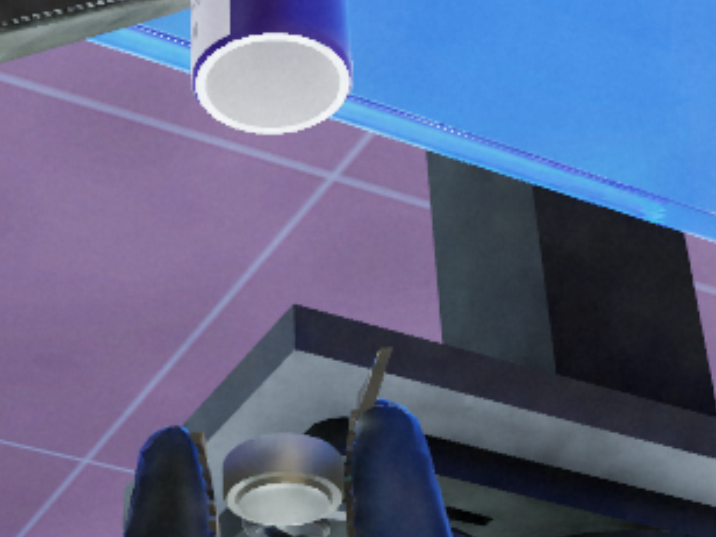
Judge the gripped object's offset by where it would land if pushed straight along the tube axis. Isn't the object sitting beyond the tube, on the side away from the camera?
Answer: Yes
